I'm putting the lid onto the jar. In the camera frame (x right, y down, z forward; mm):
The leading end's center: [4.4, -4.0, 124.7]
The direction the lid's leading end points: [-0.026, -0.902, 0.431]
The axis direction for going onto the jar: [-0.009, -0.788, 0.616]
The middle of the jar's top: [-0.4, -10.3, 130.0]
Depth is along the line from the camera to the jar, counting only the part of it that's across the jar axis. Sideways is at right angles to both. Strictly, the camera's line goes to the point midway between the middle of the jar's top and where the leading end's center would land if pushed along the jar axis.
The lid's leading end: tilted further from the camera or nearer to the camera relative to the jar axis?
nearer

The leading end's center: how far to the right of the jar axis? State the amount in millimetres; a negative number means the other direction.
4.7

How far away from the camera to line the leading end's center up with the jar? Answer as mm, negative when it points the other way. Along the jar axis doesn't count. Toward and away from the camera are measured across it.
0.2

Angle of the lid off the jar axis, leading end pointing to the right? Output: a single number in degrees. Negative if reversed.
-0.6
